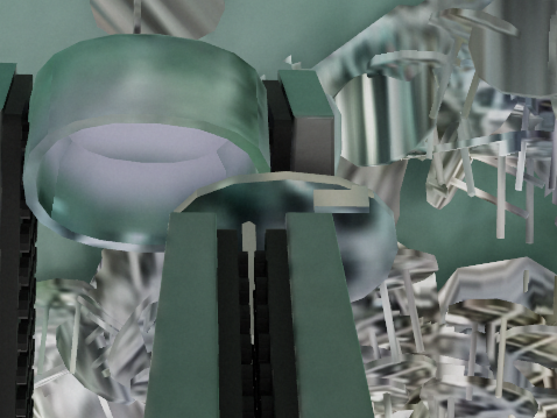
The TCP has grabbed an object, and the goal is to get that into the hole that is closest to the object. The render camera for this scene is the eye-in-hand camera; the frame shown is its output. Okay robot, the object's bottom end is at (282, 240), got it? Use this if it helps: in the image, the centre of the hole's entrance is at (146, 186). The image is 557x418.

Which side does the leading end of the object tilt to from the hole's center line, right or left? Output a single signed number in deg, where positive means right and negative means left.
1
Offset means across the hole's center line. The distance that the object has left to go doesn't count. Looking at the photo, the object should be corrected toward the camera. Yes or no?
No
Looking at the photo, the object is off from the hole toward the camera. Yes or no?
Yes
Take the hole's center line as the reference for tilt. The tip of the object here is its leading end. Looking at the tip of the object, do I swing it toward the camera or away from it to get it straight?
Toward
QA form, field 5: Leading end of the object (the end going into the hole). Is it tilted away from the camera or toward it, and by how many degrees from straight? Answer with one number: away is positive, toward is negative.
5°
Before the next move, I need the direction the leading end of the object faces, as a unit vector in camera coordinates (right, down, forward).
[-0.03, -0.61, 0.79]
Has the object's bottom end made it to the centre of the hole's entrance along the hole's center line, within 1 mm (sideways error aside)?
No
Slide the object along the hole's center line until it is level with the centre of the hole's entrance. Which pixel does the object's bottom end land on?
(277, 168)
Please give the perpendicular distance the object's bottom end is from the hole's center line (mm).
14.5
